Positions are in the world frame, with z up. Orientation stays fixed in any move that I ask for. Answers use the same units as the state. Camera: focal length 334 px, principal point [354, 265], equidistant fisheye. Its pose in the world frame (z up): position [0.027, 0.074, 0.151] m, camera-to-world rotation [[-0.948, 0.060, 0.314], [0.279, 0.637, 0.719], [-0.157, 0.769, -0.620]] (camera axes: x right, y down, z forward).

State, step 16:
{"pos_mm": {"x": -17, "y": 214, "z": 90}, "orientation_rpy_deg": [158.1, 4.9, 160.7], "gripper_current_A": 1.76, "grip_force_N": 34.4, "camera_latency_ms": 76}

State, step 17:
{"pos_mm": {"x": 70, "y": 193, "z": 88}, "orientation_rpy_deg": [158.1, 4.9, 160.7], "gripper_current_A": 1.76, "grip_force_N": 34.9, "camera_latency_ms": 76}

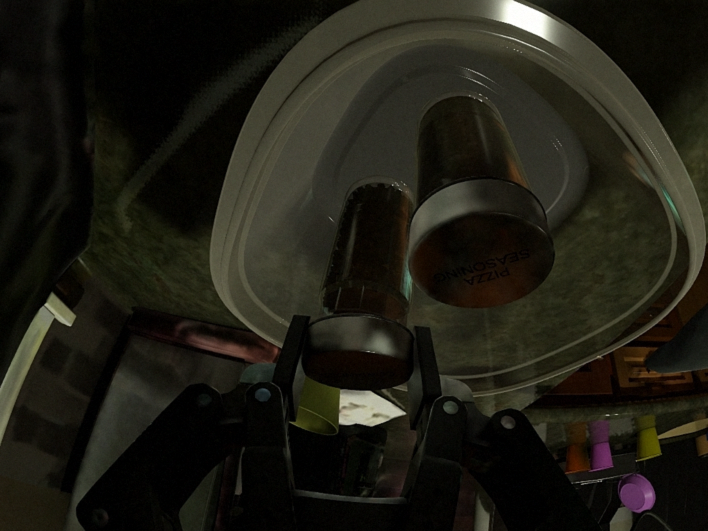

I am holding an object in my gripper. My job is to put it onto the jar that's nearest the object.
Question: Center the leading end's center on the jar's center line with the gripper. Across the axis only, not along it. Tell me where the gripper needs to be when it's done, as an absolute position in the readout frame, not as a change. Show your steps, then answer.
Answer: Now at {"x": 70, "y": 193, "z": 88}
Move by {"x": 1, "y": 3, "z": 0}
x: 70 + 1 = 71
y: 193 + 3 = 196
z: 88 + 0 = 88
Answer: {"x": 71, "y": 196, "z": 88}
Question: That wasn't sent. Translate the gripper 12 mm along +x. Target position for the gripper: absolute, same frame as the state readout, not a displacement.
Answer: {"x": 82, "y": 193, "z": 88}
